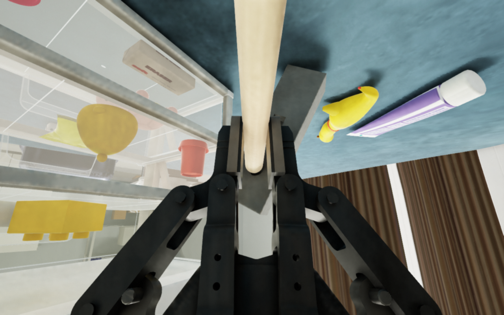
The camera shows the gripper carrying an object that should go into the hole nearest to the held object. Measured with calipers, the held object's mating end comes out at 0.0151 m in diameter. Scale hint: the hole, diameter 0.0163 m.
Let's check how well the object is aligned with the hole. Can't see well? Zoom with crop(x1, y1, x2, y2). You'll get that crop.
crop(210, 120, 310, 220)
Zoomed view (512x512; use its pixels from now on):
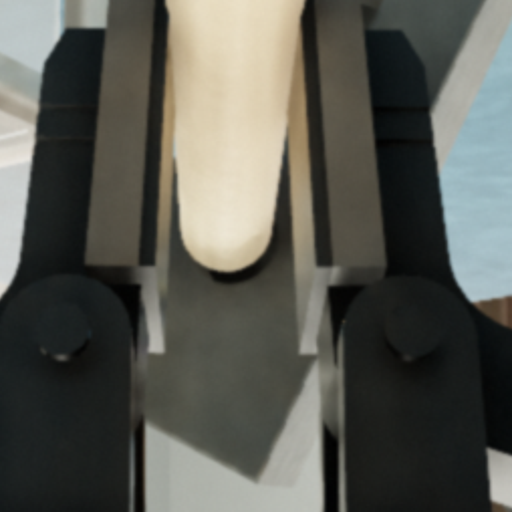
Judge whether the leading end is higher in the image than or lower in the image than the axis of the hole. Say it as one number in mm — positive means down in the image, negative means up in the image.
0.2
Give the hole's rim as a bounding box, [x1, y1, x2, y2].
[186, 192, 277, 283]
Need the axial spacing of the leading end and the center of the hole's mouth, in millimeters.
4.1 mm
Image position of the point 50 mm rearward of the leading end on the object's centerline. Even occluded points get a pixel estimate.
(231, 90)
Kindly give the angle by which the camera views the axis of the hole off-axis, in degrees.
20°
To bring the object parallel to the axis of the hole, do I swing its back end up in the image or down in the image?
down
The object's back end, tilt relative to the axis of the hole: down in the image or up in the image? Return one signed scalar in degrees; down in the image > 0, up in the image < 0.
-7
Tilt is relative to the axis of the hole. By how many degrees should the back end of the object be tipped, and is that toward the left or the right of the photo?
16°, toward the left.
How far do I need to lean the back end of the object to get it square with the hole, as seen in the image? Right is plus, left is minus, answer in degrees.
-16°
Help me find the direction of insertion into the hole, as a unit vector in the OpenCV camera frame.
[0.27, 0.28, 0.92]
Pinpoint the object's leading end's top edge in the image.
(225, 192)
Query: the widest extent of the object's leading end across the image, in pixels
87 px
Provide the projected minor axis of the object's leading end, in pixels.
80 px
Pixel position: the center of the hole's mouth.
(231, 237)
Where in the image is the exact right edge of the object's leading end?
(269, 234)
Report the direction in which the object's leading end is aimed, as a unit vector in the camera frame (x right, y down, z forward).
[0.00, 0.40, 0.92]
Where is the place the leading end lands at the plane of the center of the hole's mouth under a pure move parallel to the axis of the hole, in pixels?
(232, 238)
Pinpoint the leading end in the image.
(225, 232)
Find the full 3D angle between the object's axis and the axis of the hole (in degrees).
17°
